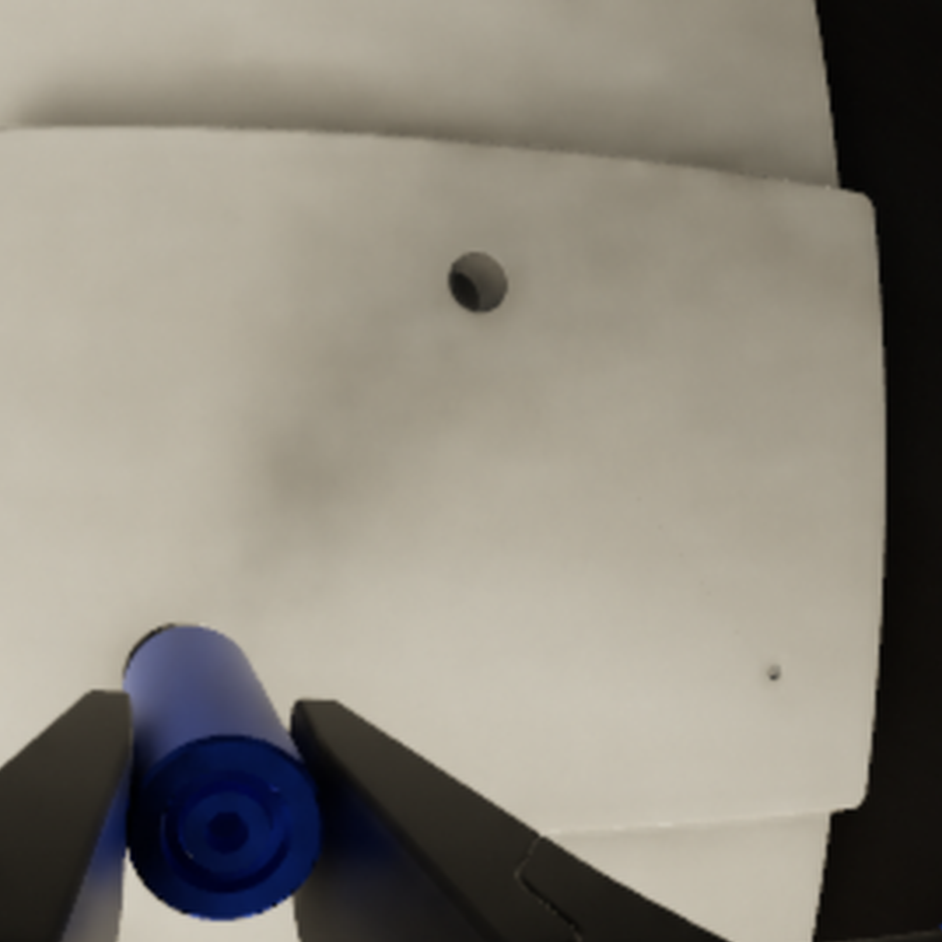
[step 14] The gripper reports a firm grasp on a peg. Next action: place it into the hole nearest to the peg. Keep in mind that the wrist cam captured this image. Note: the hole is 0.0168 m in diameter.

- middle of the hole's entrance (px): (182, 681)
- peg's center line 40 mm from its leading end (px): (217, 798)
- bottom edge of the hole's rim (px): (181, 739)
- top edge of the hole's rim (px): (182, 622)
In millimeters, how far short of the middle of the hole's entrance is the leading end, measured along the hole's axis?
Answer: Hard to tell from nearly end-on: probably 21 to 38 mm. A side view would settle it.
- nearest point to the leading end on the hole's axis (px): (191, 711)
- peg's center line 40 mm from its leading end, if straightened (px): (214, 767)
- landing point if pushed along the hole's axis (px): (180, 663)
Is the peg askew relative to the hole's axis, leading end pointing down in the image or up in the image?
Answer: up
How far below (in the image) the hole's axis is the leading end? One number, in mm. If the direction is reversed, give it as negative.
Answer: -3
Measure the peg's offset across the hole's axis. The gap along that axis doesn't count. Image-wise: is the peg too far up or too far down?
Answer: Too far up
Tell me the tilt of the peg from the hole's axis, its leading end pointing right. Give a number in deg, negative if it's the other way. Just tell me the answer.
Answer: 0
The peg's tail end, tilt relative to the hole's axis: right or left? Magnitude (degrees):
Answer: 0 degrees
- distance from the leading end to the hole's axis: 3 mm
